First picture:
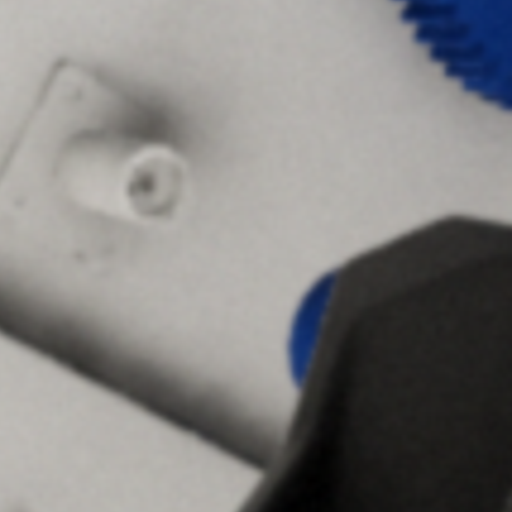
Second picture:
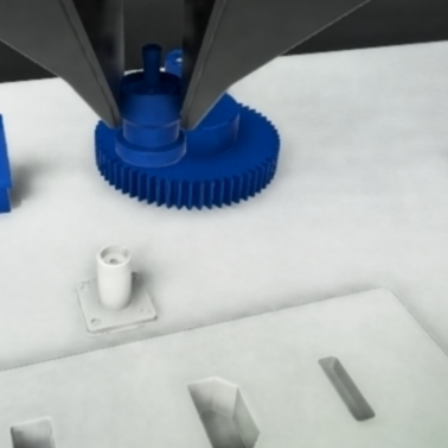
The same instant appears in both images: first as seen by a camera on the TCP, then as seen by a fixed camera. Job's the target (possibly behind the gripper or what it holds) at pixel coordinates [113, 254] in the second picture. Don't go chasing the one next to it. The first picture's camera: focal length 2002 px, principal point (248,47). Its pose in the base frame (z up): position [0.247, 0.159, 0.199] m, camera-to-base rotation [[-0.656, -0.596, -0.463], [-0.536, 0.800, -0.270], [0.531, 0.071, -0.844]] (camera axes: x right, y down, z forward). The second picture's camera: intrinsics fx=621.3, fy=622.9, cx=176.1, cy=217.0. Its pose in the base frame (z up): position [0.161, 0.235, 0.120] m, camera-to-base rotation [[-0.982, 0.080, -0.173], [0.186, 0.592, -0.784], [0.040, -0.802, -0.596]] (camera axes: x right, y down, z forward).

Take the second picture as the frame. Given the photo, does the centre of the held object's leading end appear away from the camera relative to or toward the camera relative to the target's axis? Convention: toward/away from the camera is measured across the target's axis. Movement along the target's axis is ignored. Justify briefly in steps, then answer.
The second picture: leading end at (150,150), target at (113,254)
The first picture: leading end at (351,340), target at (157,185)
Let g be the gap along the axis, d the offset away from the second picture's camera, and s the offset to the right in the second picture
s ≈ 8.2 mm
In the second picture it looks 20.8 mm out along the axis: 0.77 g + 0.64 d - 0.02 s = 20.8
In the first picture it looks 8.9 mm across the axis (down is positive): -0.87 d + 0.49 s = 8.9
Solving: g = 31.9 mm, d = -5.6 mm
So: Toward
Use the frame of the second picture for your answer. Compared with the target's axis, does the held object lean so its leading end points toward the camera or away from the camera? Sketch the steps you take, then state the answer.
If it were straight, the held object would be seen about 59° from end-on
It's seen about 61° from end-on
Its rear end leans 61 - 59 = 2° away from the camera, so its leading end points toward the camera
So: Toward
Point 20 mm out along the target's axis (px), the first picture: (263,213)
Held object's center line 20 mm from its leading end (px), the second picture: (151,55)
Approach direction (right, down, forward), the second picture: [-0.04, 0.80, 0.60]
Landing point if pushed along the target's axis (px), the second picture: (148,269)
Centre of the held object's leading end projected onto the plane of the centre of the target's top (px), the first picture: (171,279)
